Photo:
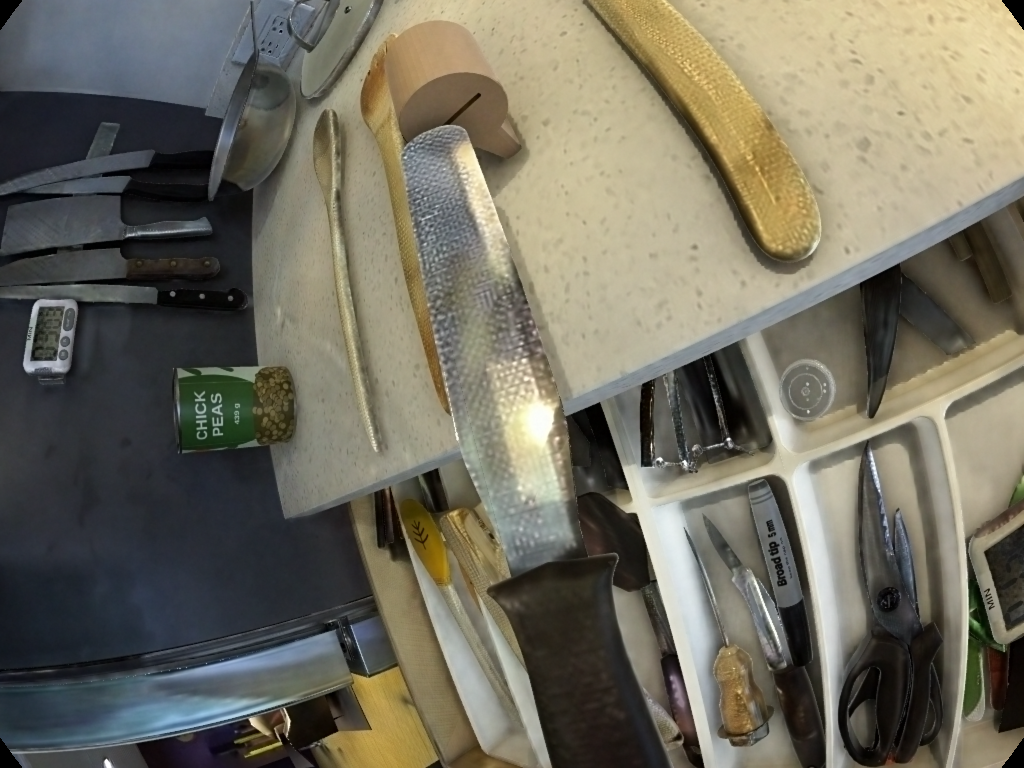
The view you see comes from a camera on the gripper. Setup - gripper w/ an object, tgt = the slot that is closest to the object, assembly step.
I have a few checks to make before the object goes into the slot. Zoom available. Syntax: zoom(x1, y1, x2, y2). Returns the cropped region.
zoom(200, 10, 540, 350)
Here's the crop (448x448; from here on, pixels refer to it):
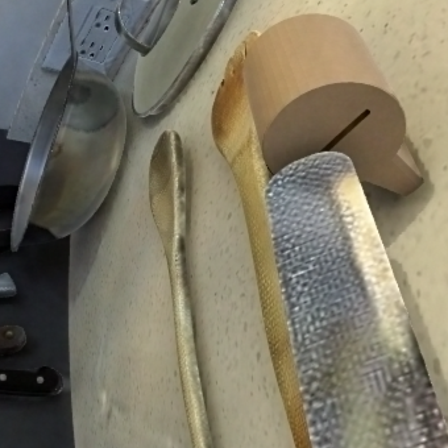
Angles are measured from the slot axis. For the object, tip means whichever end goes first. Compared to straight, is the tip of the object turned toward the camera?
No
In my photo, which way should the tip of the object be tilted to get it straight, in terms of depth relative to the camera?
Toward the camera
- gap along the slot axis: 3.4 mm
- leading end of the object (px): (301, 159)
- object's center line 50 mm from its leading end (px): (337, 273)
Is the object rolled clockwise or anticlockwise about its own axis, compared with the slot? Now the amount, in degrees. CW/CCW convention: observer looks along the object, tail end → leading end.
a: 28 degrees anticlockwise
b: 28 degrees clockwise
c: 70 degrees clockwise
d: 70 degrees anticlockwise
b
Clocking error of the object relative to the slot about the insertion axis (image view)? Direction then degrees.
CW 28 deg
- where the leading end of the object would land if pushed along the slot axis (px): (299, 152)
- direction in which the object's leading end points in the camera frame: [-0.29, -0.90, 0.34]
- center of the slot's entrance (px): (336, 140)
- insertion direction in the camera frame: [-0.30, -0.93, 0.23]
